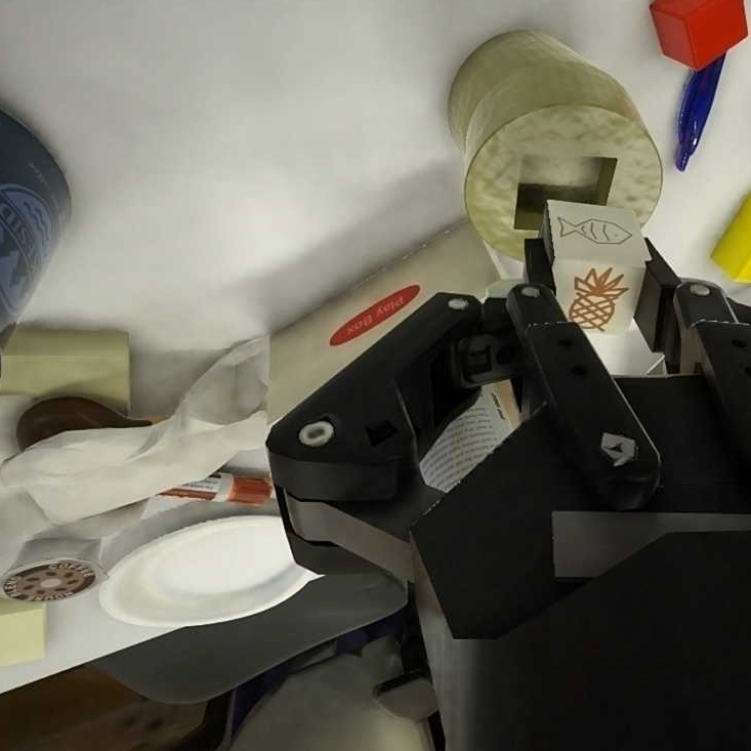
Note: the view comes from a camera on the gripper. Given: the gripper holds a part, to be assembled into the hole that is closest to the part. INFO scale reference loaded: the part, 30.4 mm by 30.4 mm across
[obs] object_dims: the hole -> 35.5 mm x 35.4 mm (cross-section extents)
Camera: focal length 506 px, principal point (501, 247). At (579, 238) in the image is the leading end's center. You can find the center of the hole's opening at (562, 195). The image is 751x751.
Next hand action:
Swing the part's tail end 3° away from the camera, pivoting on its leading end. Twist it 4° counterclockwise, as seen from its tail end. Shift the part 2.8 mm left and 3.4 mm towards the camera. Then guide it straight in.
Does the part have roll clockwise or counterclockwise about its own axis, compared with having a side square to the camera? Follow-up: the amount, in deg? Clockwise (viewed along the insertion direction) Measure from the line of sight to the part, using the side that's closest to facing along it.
clockwise, 23°
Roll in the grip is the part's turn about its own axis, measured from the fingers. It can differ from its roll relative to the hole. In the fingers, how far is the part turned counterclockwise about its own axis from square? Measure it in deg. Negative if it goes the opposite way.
-7
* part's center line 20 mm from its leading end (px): (587, 276)
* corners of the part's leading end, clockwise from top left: (546, 198), (634, 208), (609, 274), (530, 266)
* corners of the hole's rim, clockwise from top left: (521, 153), (618, 157), (599, 232), (513, 229)
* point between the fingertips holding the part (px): (583, 262)
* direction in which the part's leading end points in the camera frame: [-0.01, -0.62, 0.78]
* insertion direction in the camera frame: [-0.03, -0.66, 0.75]
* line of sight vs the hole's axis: 36°
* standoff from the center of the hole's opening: 22.7 mm
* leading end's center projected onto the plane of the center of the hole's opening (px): (571, 201)
